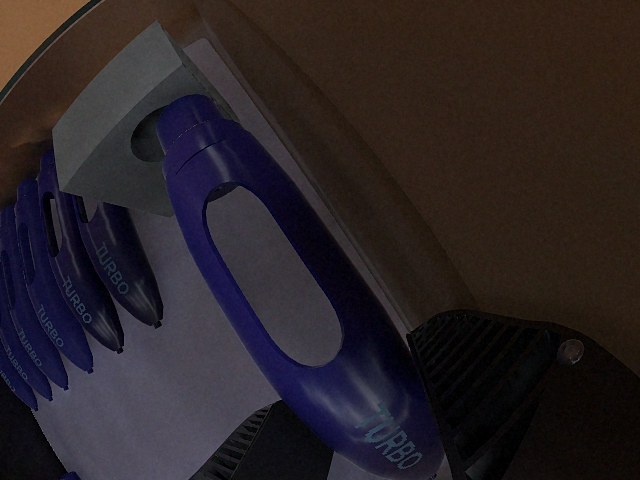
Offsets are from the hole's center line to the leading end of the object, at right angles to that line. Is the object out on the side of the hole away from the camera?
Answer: No
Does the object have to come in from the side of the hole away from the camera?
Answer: No
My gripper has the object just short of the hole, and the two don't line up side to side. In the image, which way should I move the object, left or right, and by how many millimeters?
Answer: Left, 9.0 mm
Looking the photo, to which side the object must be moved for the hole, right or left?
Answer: Left
